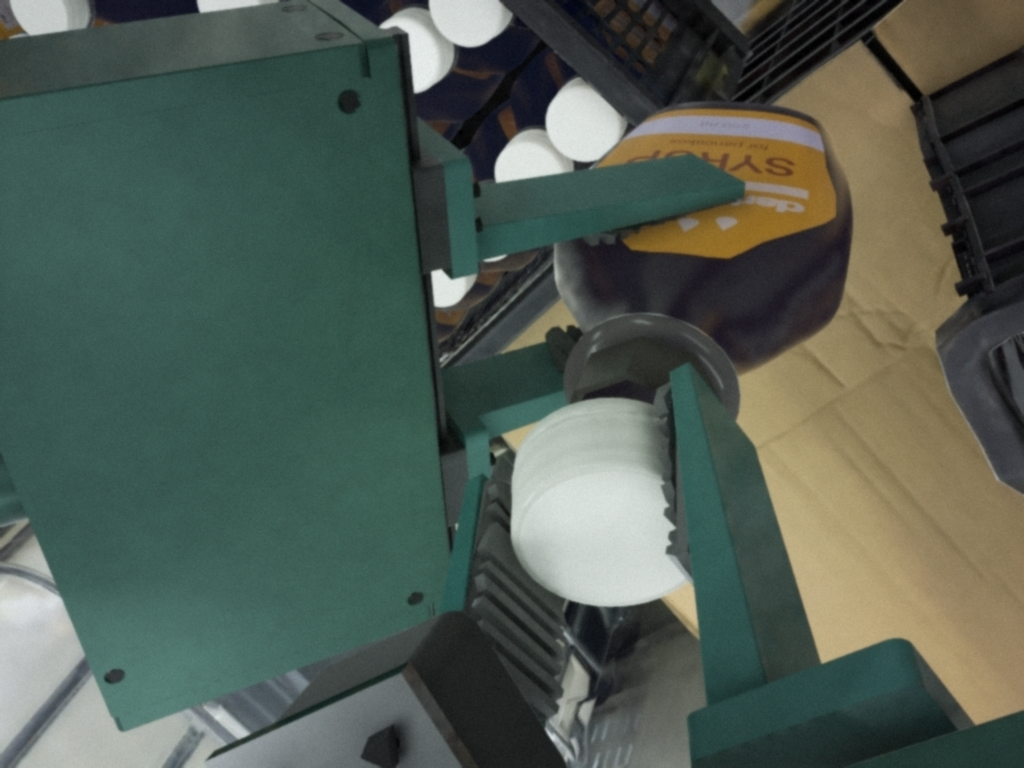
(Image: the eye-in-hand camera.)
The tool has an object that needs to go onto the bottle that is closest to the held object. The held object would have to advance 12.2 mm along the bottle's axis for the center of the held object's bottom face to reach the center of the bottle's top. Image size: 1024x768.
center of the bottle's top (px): (633, 439)
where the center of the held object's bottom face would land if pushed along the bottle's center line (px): (623, 435)
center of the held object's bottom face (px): (609, 471)
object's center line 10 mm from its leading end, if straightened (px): (596, 504)
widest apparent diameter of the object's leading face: 191 px
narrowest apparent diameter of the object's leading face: 143 px
